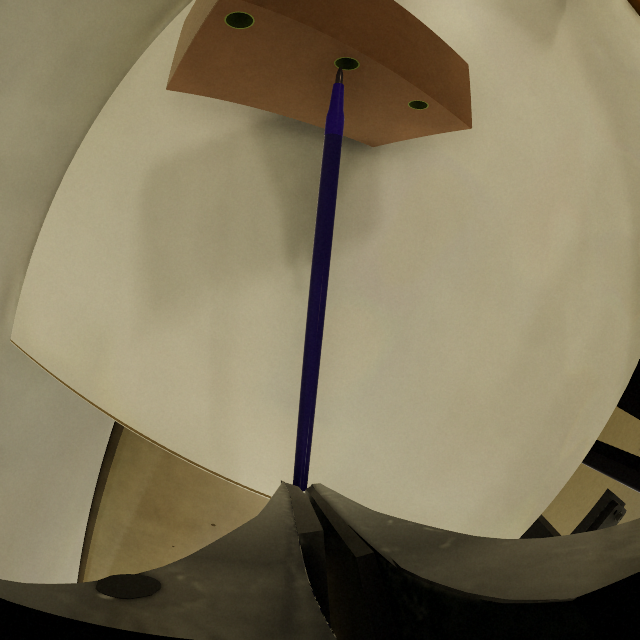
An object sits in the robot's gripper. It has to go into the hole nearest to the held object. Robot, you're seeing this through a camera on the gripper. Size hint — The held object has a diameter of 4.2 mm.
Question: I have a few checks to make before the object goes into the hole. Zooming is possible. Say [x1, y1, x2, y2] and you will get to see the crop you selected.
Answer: [280, 30, 420, 170]
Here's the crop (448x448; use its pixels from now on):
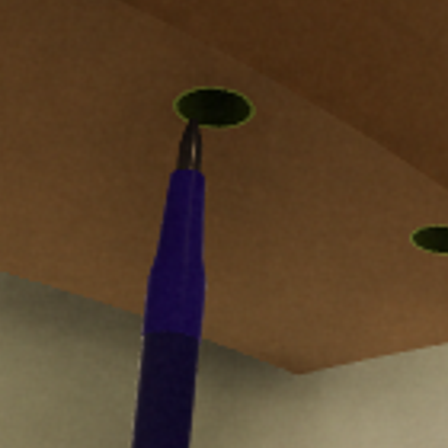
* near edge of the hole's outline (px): (215, 89)
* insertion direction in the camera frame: [0.07, -0.98, -0.20]
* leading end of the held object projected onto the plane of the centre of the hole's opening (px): (195, 93)
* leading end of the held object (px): (193, 120)
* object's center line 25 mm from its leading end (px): (163, 412)
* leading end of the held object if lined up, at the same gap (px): (212, 134)
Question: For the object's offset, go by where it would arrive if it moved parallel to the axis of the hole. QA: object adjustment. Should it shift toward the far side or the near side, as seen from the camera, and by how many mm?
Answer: Far side, 2.0 mm
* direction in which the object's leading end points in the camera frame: [0.10, -0.97, -0.20]
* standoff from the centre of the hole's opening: 2.7 mm
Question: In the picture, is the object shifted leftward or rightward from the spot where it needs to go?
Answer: It's shifted leftward.
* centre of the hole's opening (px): (214, 108)
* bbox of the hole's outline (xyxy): [176, 89, 251, 126]
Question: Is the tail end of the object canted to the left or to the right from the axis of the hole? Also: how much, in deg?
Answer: left, 1°
